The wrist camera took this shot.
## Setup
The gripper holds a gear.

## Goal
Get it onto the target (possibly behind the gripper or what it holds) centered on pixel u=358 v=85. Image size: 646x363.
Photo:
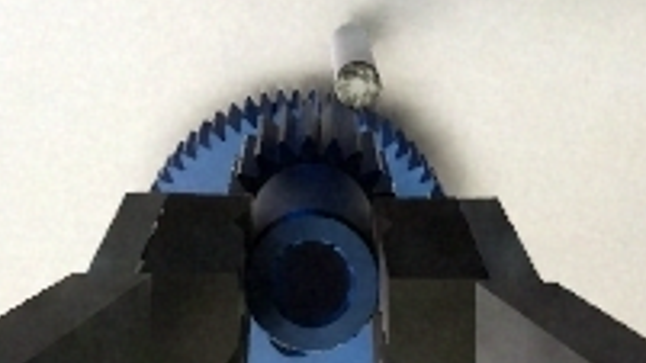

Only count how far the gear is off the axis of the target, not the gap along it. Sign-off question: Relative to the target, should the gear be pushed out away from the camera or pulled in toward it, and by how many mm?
In toward the camera, 4 mm

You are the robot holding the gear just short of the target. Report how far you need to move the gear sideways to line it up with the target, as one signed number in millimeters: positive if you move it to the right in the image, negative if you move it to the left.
+9 mm

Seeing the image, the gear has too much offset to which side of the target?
The left

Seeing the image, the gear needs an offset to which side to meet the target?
The right
